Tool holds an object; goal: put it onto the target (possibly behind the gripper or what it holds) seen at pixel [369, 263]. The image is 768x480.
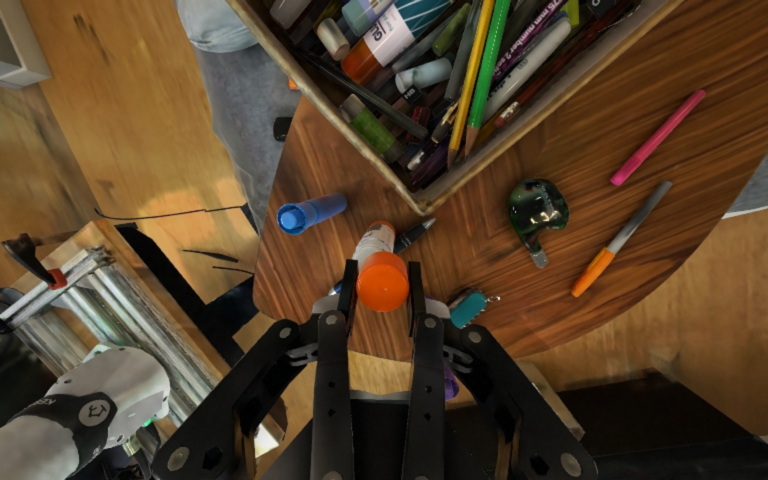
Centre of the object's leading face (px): (383, 272)
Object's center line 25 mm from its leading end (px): (383, 289)
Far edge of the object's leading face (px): (378, 293)
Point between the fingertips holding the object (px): (383, 271)
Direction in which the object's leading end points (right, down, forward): [-0.01, -0.22, 0.98]
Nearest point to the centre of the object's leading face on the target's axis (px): (367, 269)
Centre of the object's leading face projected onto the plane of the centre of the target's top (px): (384, 266)
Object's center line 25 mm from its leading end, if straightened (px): (380, 289)
